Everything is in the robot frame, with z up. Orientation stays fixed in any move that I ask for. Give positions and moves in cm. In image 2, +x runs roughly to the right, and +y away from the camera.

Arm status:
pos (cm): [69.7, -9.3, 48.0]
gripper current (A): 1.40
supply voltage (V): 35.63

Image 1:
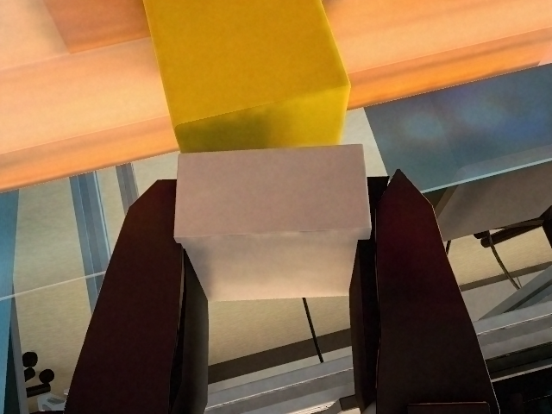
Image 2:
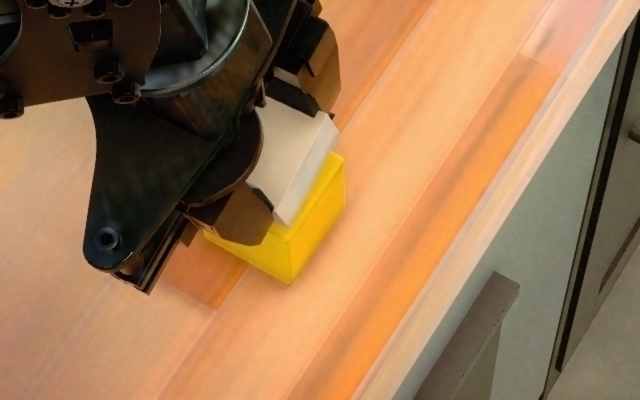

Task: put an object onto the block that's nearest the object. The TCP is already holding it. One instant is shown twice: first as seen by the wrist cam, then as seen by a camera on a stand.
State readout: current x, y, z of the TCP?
[69.7, -9.3, 48.0]
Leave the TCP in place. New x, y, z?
[69.7, -9.3, 48.0]
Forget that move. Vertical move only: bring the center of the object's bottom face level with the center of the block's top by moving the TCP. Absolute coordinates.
[69.7, -9.3, 47.1]
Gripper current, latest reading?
1.40 A
